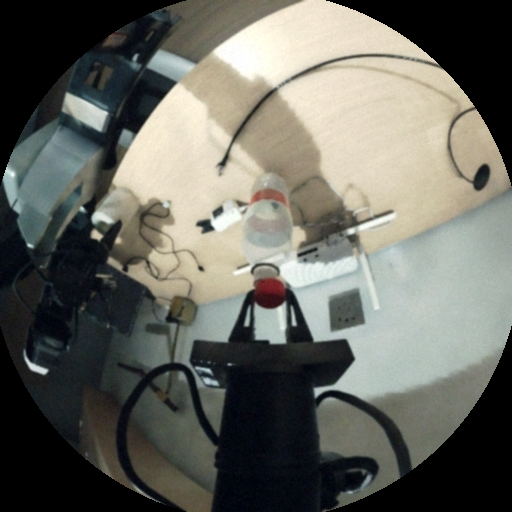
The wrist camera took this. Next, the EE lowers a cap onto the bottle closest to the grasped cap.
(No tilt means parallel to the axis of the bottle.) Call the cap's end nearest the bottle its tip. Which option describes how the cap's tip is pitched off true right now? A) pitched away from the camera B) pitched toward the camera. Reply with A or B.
A
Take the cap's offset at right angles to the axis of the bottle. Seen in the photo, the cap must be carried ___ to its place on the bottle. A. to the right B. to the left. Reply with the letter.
B
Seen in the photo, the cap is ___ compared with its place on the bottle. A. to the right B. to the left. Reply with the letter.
A
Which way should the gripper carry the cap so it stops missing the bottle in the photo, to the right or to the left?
It should carry it to the left.
